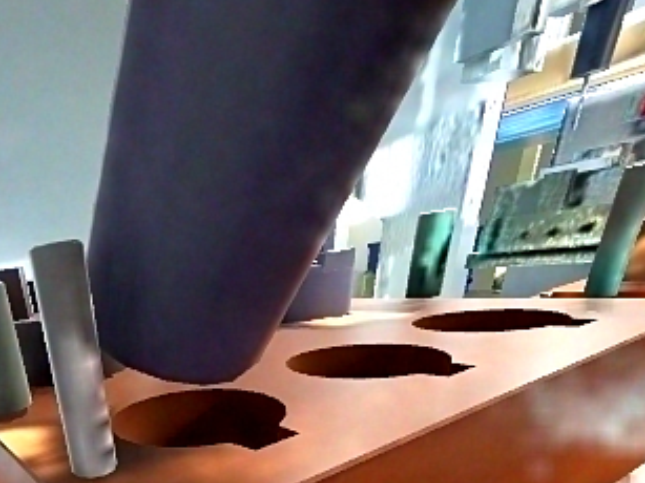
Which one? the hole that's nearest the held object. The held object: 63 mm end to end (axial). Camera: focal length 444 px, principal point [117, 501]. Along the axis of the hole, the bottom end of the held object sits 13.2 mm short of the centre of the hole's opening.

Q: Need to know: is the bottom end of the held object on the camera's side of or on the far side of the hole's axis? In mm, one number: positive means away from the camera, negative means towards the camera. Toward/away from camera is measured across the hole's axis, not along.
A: 3.0
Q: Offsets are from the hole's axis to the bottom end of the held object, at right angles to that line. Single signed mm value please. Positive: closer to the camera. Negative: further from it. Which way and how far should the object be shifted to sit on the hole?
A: 3.0
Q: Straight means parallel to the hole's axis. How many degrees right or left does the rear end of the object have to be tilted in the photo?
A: 23° left.
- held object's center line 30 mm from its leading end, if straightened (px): [147, 81]
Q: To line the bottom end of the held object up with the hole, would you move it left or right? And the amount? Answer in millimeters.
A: right, 4.8 mm
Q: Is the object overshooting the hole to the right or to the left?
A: left
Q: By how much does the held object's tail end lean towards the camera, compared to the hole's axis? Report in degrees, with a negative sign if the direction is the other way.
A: 20
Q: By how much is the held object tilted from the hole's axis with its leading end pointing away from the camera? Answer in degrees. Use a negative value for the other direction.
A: 20
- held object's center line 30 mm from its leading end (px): [255, 78]
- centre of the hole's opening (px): [202, 415]
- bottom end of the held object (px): [167, 332]
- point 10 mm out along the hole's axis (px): [199, 353]
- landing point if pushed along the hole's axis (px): [173, 412]
